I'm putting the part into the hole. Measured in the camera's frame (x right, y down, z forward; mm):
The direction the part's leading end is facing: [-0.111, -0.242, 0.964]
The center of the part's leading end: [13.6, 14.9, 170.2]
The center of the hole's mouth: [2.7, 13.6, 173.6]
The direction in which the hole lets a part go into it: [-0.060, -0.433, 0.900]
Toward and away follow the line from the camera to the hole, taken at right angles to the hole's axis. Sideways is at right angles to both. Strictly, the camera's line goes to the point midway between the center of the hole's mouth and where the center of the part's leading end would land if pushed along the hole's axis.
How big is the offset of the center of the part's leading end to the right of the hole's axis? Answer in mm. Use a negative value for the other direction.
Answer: +10.5
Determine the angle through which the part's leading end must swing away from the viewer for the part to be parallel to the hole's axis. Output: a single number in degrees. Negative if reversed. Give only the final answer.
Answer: -11
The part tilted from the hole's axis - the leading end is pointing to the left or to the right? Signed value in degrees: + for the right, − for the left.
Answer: -5
